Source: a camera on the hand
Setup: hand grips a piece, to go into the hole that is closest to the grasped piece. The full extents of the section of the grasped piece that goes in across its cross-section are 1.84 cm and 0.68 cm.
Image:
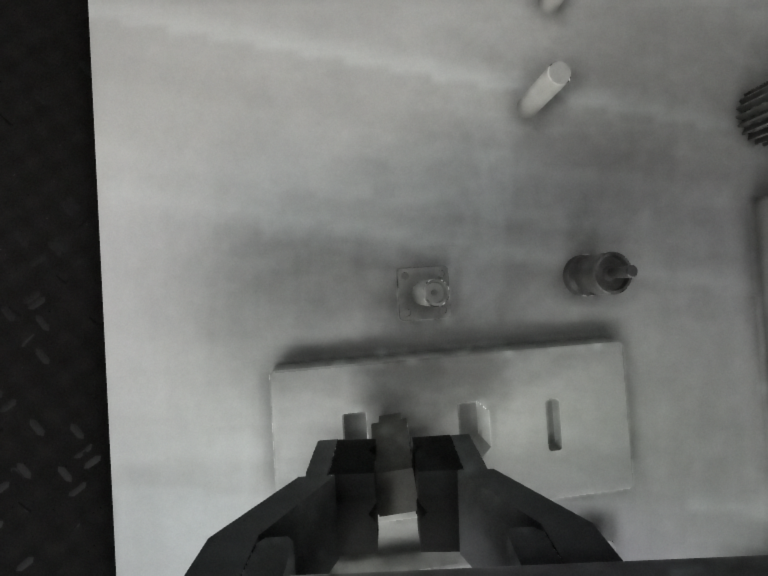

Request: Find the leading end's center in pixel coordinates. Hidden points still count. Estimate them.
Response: (394,444)
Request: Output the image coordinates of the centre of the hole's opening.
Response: (356,445)
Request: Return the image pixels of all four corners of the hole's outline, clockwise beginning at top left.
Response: (342,414), (366,411), (370,475), (345,478)
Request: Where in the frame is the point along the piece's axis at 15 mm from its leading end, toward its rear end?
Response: (395,469)
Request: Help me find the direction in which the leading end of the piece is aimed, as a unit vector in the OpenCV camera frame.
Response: [0.02, 0.04, 1.00]
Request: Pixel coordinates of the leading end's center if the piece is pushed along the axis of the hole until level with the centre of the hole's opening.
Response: (394,441)
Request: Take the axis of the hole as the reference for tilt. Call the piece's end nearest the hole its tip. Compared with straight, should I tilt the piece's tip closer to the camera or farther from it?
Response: Closer to the camera.
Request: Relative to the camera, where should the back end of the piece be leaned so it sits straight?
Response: Away from the camera
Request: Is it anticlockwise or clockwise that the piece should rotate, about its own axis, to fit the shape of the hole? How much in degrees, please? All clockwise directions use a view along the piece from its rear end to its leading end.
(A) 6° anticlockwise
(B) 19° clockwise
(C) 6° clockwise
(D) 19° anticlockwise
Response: C
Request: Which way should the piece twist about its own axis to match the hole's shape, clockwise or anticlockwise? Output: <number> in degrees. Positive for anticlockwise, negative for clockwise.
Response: -6
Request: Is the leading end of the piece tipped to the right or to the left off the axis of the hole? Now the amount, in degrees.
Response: 7° right
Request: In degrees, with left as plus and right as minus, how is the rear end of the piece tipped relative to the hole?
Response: +7°
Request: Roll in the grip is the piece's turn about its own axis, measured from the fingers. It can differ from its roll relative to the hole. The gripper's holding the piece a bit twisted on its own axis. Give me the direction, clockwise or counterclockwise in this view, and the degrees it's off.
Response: Counterclockwise, 7°
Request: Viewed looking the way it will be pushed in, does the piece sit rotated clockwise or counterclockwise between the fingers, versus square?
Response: counterclockwise
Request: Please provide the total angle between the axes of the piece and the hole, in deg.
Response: 7
